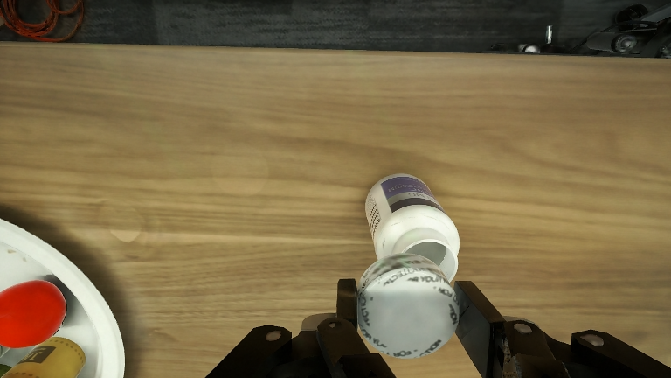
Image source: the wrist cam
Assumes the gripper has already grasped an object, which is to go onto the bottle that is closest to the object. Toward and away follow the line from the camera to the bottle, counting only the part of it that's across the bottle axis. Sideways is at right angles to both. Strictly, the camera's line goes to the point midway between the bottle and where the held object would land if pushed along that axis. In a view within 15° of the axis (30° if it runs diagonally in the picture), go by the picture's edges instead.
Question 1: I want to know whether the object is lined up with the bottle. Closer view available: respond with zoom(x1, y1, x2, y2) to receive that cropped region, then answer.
zoom(290, 140, 520, 370)
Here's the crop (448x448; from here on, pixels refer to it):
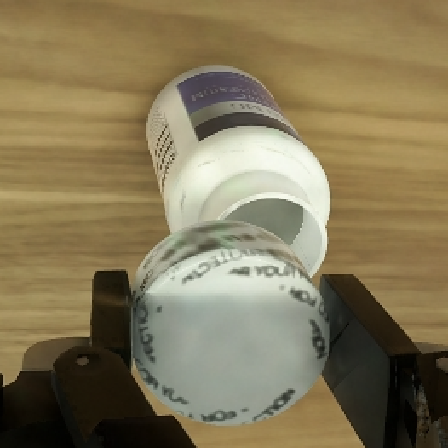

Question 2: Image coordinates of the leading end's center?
(218, 299)

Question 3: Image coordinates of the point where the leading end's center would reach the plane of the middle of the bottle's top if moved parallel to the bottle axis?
(198, 234)

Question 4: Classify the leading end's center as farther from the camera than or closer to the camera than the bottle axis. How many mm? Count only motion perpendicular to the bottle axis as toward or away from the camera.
10.4 mm closer

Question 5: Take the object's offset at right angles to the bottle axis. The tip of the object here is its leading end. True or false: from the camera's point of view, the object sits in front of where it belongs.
True

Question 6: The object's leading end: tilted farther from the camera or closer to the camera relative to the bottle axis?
farther

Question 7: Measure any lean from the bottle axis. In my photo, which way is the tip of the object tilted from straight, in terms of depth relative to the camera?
Away from the camera

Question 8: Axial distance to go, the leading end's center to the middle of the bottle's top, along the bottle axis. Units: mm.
27.8 mm

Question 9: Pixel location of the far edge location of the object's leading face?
(248, 372)

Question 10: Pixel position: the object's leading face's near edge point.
(188, 222)

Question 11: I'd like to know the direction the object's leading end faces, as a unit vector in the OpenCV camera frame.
[0.01, -0.25, 0.97]

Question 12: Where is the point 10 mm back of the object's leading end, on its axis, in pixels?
(226, 323)

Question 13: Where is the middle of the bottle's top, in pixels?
(266, 247)
